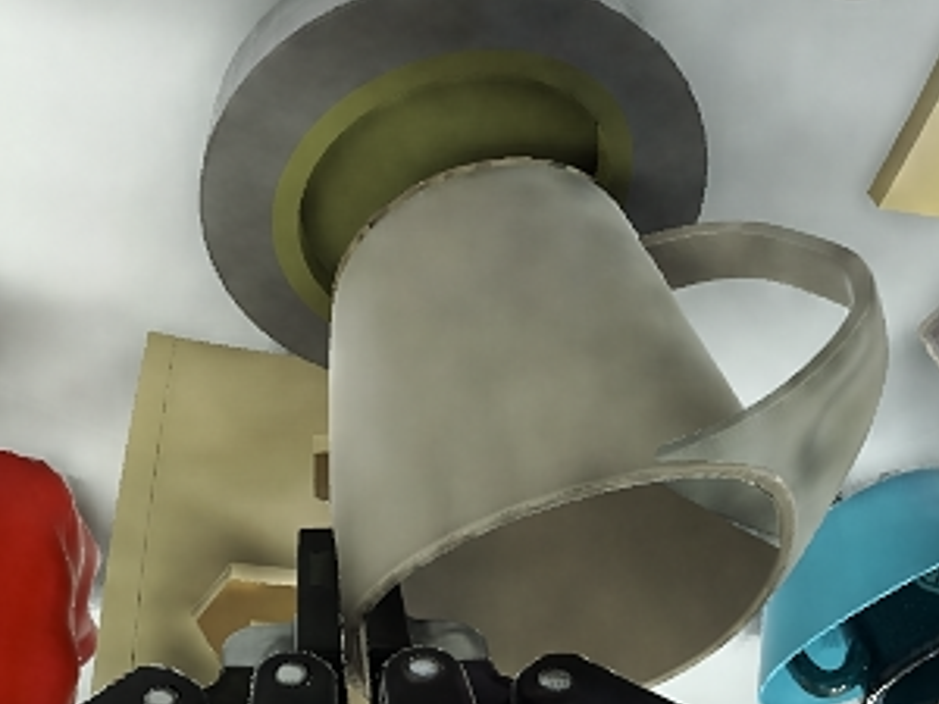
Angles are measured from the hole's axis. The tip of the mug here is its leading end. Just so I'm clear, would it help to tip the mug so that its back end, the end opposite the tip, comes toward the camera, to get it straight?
No
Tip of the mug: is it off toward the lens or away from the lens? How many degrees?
Away from the lens, 4°
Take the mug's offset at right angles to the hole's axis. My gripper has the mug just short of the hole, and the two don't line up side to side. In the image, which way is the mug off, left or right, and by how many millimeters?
Right, 2.0 mm
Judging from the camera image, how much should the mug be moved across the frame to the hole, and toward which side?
2.0 mm toward the left
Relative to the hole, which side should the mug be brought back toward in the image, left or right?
Left
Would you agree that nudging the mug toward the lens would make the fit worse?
No
